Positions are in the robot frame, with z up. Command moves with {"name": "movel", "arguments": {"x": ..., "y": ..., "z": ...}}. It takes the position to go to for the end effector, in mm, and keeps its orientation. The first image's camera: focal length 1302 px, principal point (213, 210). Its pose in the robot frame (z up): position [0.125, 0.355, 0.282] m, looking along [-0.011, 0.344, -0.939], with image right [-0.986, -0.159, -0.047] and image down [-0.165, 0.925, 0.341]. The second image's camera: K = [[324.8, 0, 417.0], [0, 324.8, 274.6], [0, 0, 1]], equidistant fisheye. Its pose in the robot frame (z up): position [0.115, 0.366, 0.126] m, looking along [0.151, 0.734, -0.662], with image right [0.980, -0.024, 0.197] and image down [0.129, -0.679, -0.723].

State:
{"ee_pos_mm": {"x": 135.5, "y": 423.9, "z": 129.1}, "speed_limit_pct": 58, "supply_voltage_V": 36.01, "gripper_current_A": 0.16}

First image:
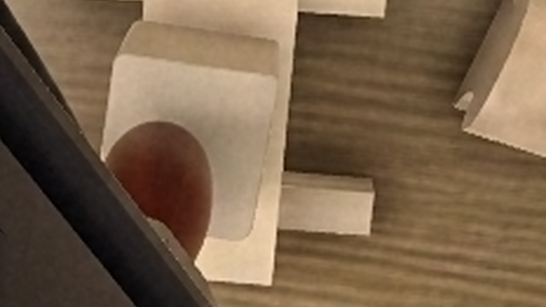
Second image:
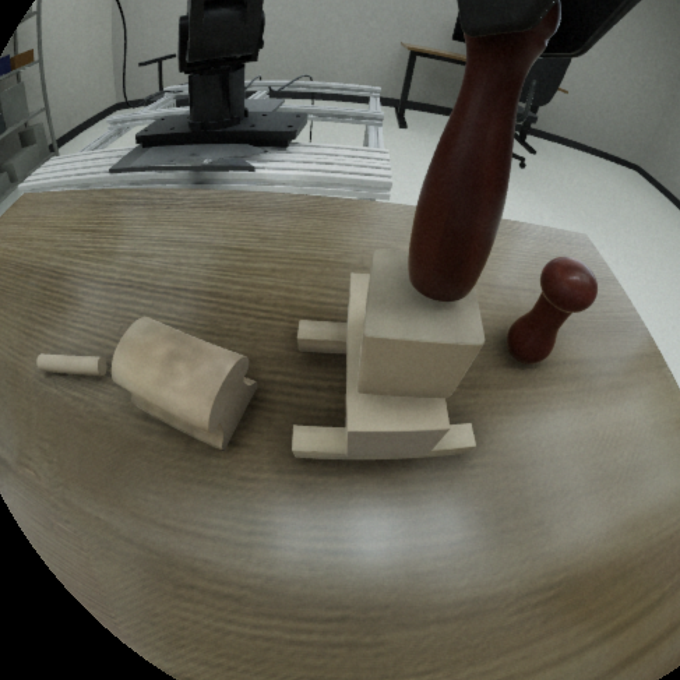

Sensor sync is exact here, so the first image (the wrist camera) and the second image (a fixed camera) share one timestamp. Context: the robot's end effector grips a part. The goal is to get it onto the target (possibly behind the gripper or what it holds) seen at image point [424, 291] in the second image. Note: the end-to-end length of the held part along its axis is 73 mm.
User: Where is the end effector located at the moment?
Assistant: {"x": 135.5, "y": 423.9, "z": 129.1}
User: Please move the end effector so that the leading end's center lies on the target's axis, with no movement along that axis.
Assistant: {"name": "movel", "arguments": {"x": 131.8, "y": 421.0, "z": 129.1}}
